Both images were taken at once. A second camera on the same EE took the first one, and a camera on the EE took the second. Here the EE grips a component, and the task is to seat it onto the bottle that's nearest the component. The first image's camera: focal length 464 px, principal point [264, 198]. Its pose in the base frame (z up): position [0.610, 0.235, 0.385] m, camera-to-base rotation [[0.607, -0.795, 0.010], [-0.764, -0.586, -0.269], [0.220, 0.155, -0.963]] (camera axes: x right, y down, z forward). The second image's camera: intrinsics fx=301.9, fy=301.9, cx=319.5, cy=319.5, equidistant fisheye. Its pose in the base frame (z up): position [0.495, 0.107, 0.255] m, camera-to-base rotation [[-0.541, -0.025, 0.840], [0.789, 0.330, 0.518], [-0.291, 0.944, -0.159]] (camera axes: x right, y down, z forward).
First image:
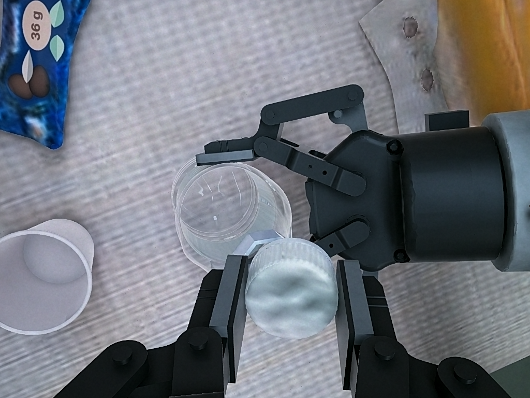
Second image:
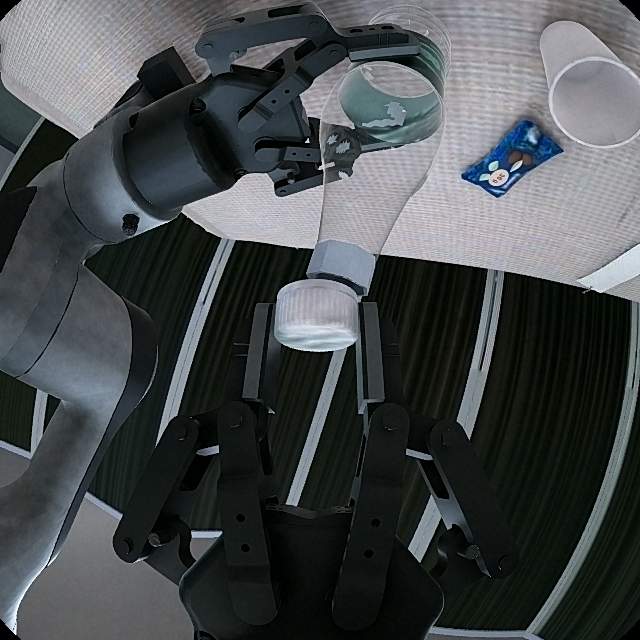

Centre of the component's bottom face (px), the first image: [291, 276]
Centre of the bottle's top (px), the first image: [271, 270]
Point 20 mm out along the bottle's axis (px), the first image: [285, 288]
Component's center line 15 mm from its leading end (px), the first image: [291, 299]
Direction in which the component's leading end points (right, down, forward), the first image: [0.07, -0.37, 0.93]
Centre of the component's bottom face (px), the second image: [317, 299]
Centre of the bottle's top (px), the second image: [337, 285]
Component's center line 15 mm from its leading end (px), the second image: [316, 335]
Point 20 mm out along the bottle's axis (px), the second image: [322, 333]
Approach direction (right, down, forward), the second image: [0.29, -0.94, 0.16]
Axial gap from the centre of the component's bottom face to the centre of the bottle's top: 7.8 mm
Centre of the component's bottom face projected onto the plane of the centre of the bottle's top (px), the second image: [323, 281]
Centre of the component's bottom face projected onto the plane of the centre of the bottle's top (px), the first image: [286, 269]

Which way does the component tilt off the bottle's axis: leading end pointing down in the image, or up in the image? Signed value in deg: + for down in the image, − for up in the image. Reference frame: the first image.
-13

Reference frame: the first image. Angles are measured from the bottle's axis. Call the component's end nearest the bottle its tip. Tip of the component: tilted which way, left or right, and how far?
16° to the right

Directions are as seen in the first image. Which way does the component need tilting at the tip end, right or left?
Left

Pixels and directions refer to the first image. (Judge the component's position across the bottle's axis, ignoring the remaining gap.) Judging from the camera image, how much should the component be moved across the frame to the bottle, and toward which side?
5.8 mm toward the left

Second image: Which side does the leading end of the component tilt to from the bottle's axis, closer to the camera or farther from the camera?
Farther
